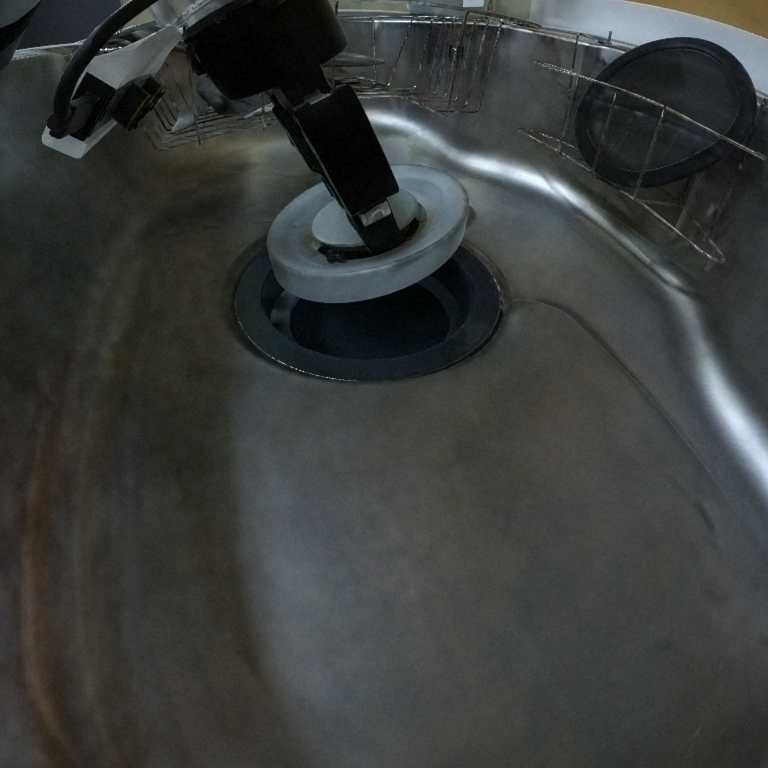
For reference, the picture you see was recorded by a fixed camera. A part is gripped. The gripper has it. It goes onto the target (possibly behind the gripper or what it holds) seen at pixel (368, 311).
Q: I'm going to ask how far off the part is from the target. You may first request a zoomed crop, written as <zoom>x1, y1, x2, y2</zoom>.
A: <zoom>190, 60, 570, 440</zoom>
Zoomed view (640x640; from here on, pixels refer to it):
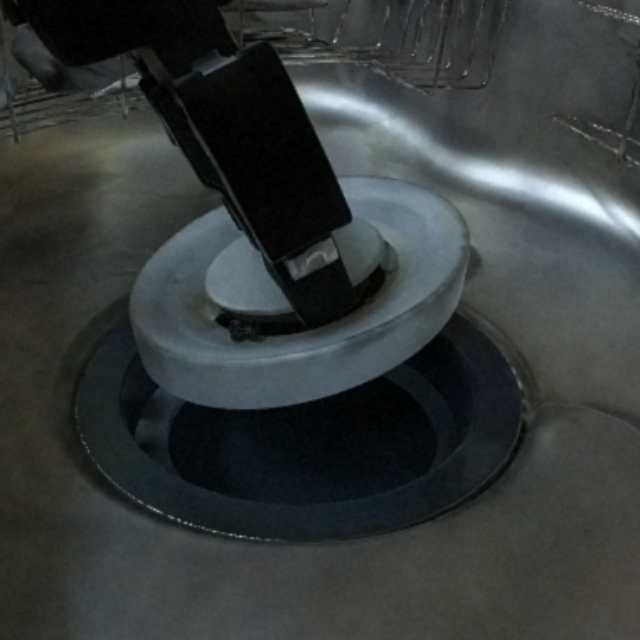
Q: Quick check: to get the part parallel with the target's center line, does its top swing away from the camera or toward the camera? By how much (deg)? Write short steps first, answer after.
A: Bottom at (295, 289)
10 mm back along its center line: (289, 270)
If it were straight, that would be at (295, 268)
The difference has a component of 1.0 px toward the camera
At about 1.03 px/mm, that's 1.0 / 1.03 = 1.0 mm
Its top leans asin(1.0 / 10) = 6° that way, so its bottom points away from the camera
=> away, 6 degrees
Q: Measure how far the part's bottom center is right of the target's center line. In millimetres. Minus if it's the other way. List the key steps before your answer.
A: Bottom at (295, 289), target at (301, 423)
Gap along the axis ≈ 51.6 mm
Pushed straight on, it lands at (294, 385)
Its miss has a component of 7.3 px left
Scale that way ≈ 2.19 px/mm
Offset = 7.3 / 2.19 = 3.3 mm
=> -3.3
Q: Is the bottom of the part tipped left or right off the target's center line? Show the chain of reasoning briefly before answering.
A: Bottom at (295, 289)
10 mm back along its center line: (289, 270)
If it were straight, that would be at (295, 268)
The difference has a component of 6.0 px left
At about 2.4 px/mm, that's 6.0 / 2.4 = 2.5 mm
Its top leans asin(2.5 / 10) = 14° that way, so its bottom points right
=> right
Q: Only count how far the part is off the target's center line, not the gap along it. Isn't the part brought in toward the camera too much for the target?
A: No
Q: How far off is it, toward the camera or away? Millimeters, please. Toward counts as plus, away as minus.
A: -28.9 mm
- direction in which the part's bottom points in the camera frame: [0.21, 0.54, 0.81]
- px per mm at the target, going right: 2.3
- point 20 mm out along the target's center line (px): (301, 387)
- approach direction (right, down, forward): [-0.04, 0.64, 0.77]
